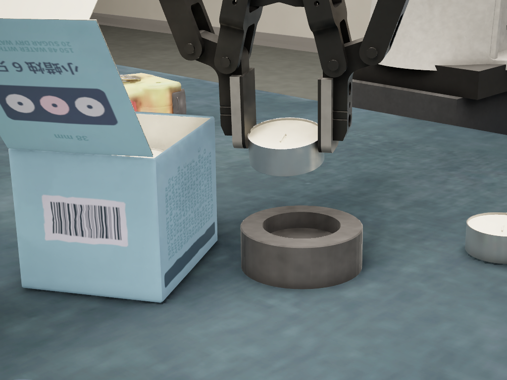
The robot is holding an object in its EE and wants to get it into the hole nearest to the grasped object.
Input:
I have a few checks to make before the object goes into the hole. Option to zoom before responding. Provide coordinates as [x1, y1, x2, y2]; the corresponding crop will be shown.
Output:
[170, 80, 370, 280]
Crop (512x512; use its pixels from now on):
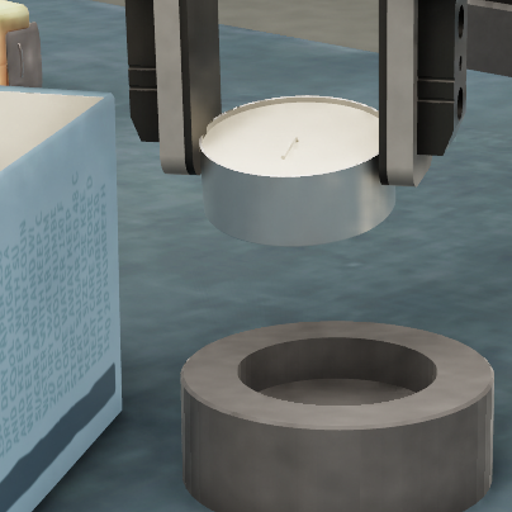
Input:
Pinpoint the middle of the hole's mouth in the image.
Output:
(337, 370)
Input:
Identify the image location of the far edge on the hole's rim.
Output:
(336, 337)
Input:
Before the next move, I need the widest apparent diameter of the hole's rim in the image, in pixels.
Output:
200 px
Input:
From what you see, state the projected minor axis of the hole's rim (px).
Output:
68 px
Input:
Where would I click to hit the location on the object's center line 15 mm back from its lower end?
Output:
(295, 134)
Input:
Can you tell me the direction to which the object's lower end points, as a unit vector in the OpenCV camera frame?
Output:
[0.06, 0.88, 0.46]
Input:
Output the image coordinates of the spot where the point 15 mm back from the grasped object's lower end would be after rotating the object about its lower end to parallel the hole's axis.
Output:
(299, 130)
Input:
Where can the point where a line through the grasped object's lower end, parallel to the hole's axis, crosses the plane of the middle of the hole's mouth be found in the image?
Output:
(300, 355)
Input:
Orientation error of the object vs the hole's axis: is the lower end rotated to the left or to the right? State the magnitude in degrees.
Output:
right, 2.5 degrees
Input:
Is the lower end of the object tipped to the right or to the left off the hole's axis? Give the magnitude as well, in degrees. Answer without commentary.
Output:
right, 2.5 degrees
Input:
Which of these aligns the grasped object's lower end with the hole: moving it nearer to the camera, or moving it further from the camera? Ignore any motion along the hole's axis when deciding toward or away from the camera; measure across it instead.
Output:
nearer
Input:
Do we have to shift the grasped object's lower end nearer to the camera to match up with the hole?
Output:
yes
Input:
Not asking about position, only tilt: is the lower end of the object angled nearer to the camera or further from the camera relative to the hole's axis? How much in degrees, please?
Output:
further, 9.9 degrees
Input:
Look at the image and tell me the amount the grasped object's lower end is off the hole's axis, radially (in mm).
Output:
12 mm
